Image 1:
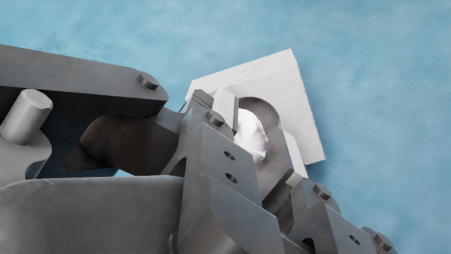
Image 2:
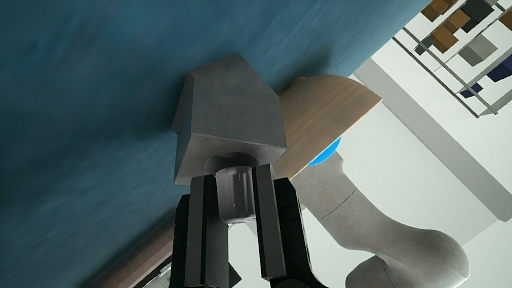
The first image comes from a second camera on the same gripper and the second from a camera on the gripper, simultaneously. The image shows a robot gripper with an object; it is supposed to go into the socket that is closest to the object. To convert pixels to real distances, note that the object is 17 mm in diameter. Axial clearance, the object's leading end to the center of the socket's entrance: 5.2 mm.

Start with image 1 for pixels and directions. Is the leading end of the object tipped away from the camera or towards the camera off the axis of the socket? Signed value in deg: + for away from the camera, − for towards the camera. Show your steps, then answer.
Leading end at (237, 133)
10 mm back along its center line: (240, 140)
If it were straight, that would be at (237, 144)
The difference has a component of 3.8 px towards the camera
At about 2.91 px/mm, that's 3.8 / 2.91 = 1.3 mm
Its rear end leans asin(1.3 / 10) = 7° that way, so its leading end points away from the camera
Answer: 7
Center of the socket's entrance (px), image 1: (249, 127)
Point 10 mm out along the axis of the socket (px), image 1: (249, 137)
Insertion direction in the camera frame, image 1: [0.03, -0.34, 0.94]
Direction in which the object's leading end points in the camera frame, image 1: [-0.07, -0.21, 0.97]
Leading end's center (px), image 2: (237, 173)
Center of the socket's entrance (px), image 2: (231, 166)
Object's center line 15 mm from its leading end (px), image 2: (240, 212)
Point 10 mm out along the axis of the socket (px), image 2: (232, 188)
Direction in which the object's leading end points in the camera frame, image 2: [-0.10, -0.91, 0.40]
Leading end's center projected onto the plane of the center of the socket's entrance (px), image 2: (237, 161)
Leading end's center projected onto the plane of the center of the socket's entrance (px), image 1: (237, 127)
